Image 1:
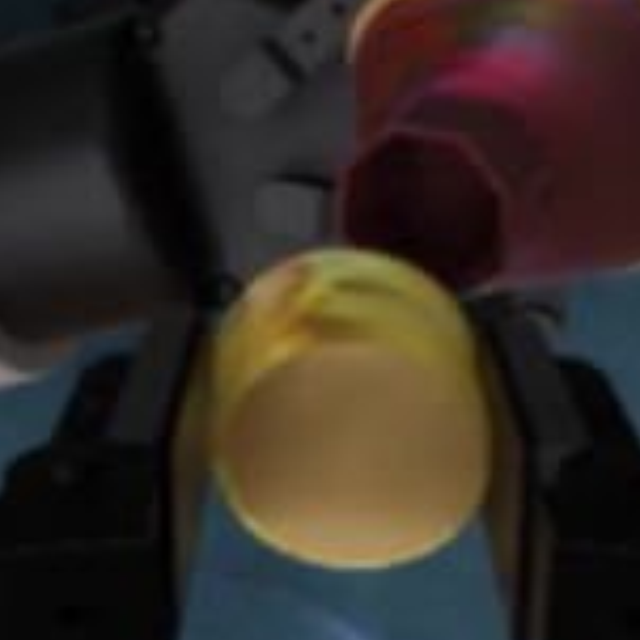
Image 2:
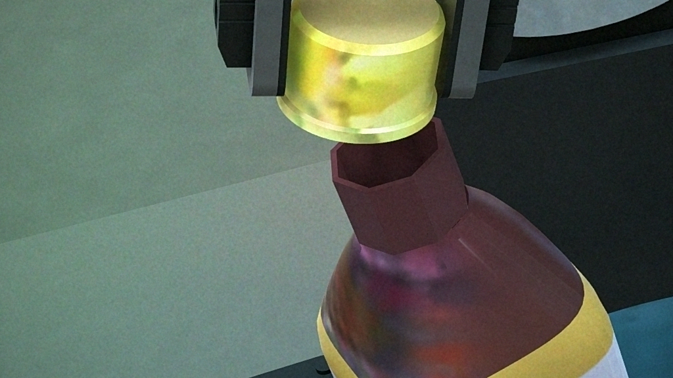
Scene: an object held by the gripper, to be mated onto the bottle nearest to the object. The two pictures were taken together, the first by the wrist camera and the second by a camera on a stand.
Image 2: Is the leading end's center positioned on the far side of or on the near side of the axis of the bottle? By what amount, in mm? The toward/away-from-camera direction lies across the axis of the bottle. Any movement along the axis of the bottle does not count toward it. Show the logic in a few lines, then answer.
Image 2: leading end at (355, 100), bottle at (386, 149)
Image 1: leading end at (345, 368), bottle at (419, 215)
Let g be the gap along the axis, d the offset away from image 2's camera, and s the offset to the right in image 2
s ≈ -2.2 mm
In image 2 it looks 11.8 mm out along the axis: 0.8 g + 0.61 d = 11.8
In image 1 it looks 20.1 mm out along the axis: 0.45 g - 0.59 d - 0.67 s = 20.1
Solving: g = 24.5 mm, d = -12.8 mm
Answer: 12.8 mm to the near side
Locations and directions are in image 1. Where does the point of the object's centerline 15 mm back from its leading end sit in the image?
(347, 423)
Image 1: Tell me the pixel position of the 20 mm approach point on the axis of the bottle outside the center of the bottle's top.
(366, 263)
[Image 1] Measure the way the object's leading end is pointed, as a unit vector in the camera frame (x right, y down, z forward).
[0.00, -0.28, 0.96]
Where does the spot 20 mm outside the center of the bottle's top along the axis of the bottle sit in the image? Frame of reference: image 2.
(359, 80)
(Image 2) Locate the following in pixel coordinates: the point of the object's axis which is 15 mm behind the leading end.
(363, 39)
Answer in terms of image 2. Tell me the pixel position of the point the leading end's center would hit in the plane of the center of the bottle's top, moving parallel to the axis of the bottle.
(390, 186)
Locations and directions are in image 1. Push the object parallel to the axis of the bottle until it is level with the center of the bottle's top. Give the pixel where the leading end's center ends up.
(410, 298)
